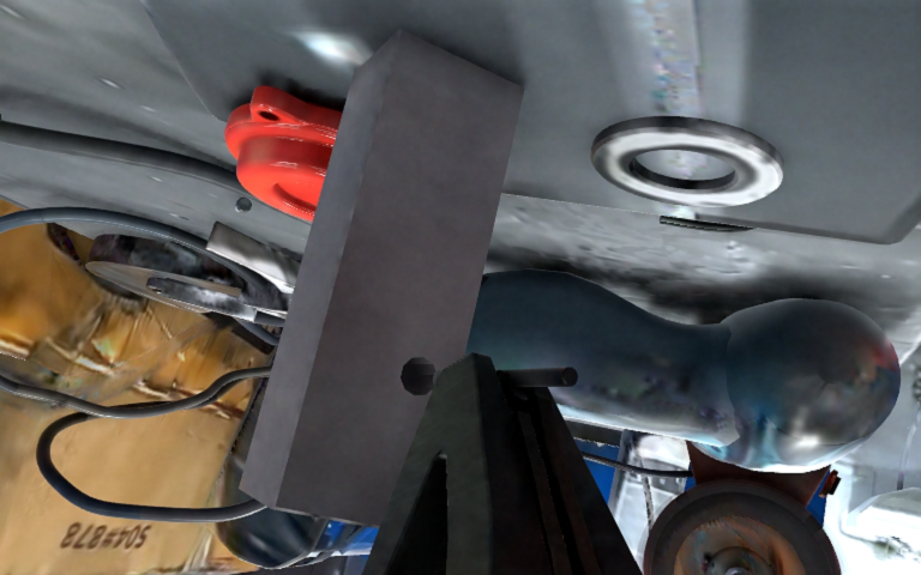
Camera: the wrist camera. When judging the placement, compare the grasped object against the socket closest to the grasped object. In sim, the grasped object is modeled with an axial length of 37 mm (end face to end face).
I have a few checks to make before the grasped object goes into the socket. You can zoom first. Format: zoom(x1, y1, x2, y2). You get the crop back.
zoom(280, 240, 550, 510)
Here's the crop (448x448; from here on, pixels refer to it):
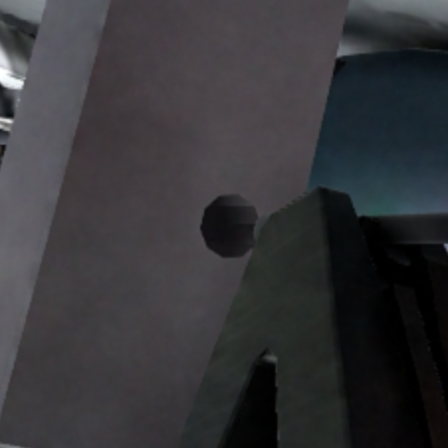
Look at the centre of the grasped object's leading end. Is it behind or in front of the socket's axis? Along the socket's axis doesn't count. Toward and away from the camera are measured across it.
in front
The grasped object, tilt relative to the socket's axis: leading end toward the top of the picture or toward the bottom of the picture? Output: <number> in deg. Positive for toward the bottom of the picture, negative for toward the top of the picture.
1
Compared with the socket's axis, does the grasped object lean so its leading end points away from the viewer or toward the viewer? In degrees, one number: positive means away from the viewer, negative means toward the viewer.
0
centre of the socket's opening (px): (230, 226)
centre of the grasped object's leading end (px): (270, 232)
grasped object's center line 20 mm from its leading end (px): (370, 229)
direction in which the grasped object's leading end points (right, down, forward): [-0.46, 0.11, 0.88]
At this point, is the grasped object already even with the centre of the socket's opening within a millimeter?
no
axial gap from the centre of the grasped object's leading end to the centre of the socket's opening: 18.5 mm
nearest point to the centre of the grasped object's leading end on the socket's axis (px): (304, 227)
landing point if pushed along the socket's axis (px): (199, 230)
